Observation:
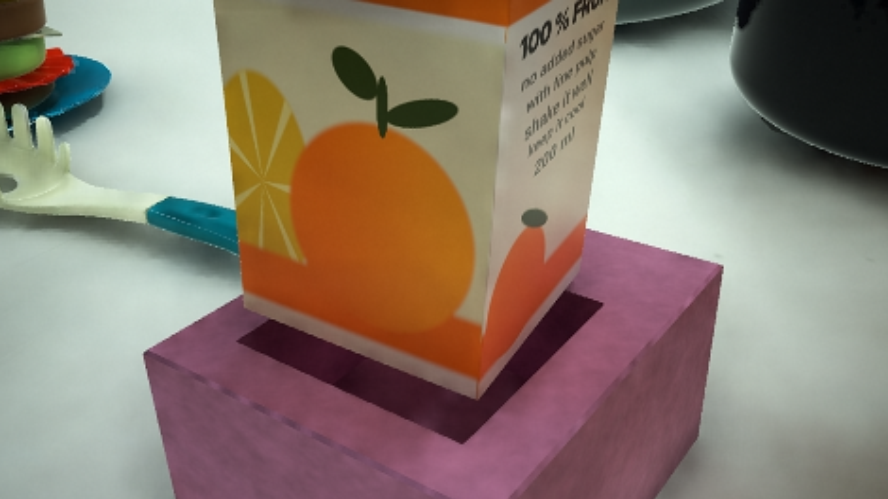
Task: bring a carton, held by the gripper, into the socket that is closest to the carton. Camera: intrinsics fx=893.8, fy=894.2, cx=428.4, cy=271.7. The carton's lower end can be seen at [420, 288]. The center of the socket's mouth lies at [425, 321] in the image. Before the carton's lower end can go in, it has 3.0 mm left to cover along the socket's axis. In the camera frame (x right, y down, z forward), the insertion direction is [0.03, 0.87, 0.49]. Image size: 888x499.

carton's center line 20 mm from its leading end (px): [424, 171]
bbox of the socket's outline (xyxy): [232, 236, 609, 444]
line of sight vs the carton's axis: 56°
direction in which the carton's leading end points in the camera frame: [-0.03, 0.84, 0.54]
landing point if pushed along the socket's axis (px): [420, 304]
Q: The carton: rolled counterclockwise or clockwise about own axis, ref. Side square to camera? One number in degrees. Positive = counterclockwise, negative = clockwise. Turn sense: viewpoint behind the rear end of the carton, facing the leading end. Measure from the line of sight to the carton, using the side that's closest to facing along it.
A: -29
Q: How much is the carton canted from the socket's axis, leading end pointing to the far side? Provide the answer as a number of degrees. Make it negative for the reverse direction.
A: +3
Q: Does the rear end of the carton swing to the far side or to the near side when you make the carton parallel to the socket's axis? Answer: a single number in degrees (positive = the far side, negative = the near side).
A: +3
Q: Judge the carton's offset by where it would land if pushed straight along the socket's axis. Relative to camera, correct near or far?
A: Near
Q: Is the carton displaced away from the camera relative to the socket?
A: Yes
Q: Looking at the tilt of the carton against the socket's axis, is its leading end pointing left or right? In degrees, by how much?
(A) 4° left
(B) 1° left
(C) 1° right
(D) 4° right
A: A
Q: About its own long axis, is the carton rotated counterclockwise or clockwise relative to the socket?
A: counterclockwise
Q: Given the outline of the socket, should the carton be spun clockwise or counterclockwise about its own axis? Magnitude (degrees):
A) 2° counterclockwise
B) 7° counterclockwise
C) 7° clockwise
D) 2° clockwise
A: C
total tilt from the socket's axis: 5°
